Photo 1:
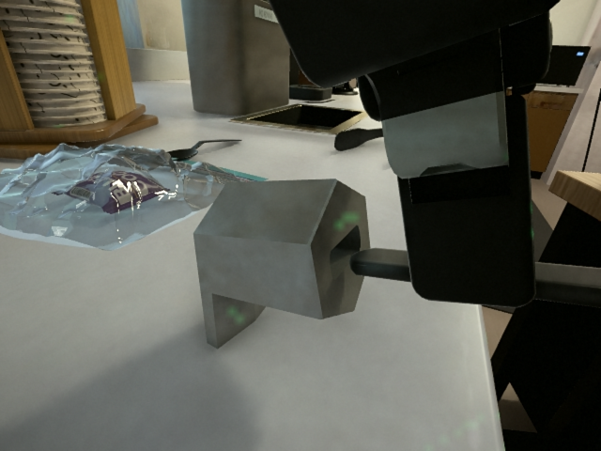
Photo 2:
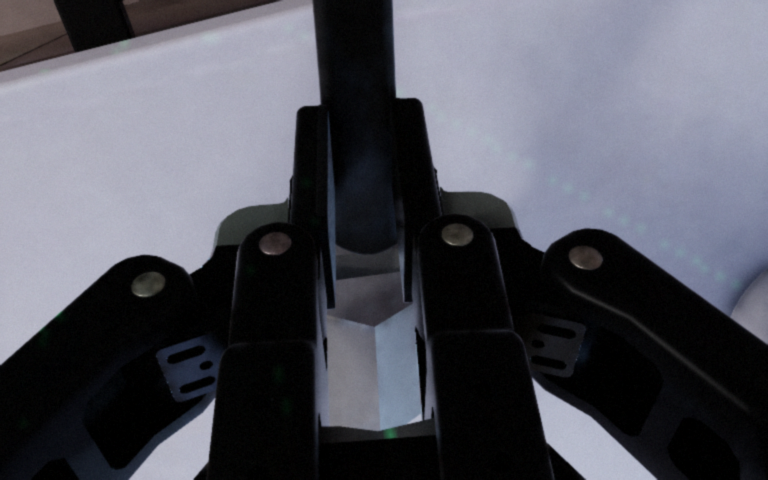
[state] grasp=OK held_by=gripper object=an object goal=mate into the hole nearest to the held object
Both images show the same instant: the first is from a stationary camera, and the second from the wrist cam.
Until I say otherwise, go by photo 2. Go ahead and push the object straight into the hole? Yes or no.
No. Roll the object 11 degrees counterclockwise, as seen from its tail end. Then guide it straight in.

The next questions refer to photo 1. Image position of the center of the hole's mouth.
(346, 250)

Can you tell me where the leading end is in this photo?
(352, 258)

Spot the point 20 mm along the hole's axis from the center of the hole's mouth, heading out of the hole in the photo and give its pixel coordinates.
(419, 258)

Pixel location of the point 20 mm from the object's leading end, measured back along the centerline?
(427, 267)

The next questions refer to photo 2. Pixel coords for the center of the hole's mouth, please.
(361, 264)

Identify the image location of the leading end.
(366, 252)

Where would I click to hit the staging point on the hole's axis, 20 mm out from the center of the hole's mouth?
(356, 195)

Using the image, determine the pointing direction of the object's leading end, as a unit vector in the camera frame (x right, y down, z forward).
[0.02, 0.78, 0.63]

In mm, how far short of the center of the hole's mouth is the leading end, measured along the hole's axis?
2.2 mm

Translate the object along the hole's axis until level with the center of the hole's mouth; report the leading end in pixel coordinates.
(367, 259)

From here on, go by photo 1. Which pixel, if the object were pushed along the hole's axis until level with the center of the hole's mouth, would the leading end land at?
(344, 258)
